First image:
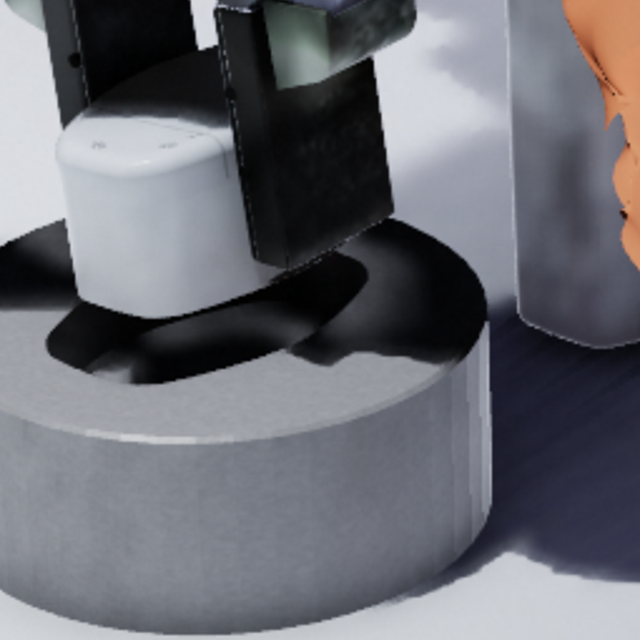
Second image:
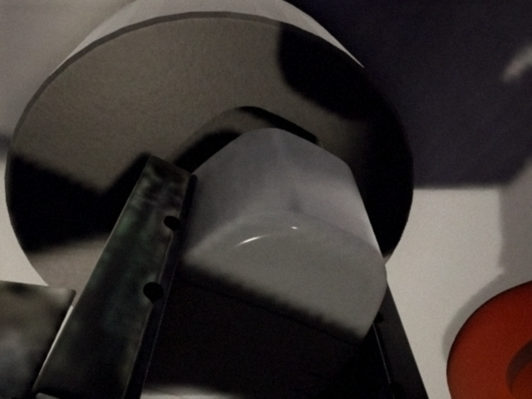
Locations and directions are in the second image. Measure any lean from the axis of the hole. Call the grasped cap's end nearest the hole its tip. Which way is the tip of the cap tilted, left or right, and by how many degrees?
Right, 5 degrees
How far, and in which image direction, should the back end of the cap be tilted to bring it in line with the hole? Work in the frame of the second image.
5° to the right
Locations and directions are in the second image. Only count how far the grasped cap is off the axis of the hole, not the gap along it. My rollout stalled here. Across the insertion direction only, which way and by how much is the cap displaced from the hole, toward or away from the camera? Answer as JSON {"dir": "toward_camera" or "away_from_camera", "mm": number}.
{"dir": "toward_camera", "mm": 1.5}
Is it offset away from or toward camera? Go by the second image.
Toward
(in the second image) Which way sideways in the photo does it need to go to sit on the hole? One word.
left
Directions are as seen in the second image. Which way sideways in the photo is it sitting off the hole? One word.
right
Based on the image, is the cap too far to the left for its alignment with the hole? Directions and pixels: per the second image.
No
